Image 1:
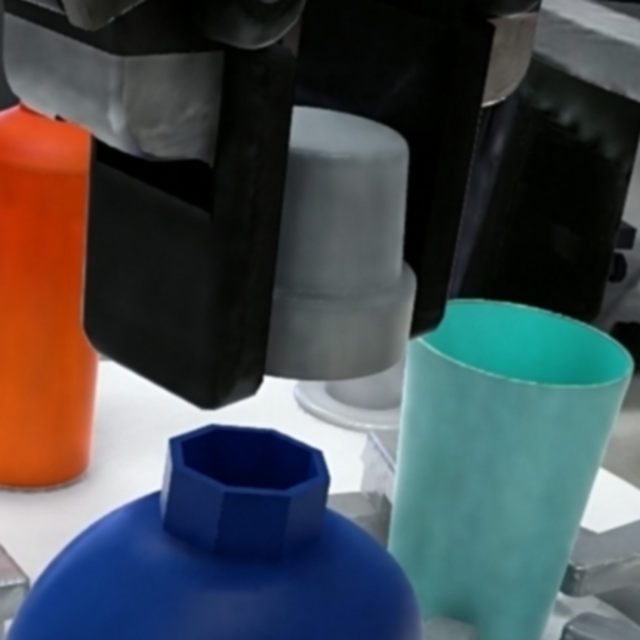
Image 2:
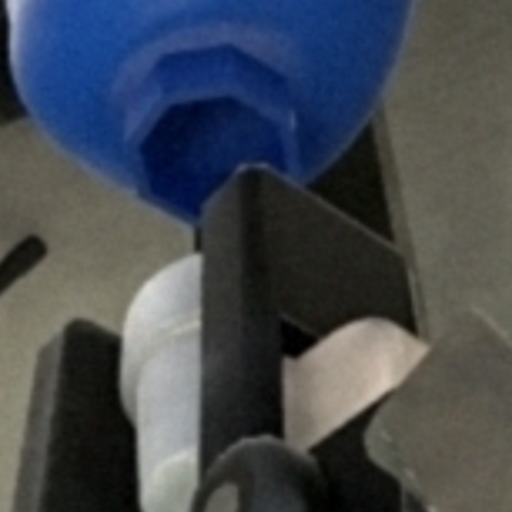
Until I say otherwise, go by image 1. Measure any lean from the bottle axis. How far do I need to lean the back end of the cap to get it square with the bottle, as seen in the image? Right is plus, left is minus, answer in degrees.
2°

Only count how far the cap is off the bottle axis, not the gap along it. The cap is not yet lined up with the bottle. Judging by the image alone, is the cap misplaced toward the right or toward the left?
Toward the right

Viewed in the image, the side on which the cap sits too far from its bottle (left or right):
Right

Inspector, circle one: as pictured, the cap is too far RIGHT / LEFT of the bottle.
Right

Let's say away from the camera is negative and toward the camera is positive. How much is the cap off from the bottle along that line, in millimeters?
+8.7 mm

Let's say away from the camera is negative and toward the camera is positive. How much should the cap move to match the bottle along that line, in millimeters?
-8.7 mm

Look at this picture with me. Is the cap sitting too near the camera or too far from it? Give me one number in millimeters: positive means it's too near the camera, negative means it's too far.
+8.7 mm
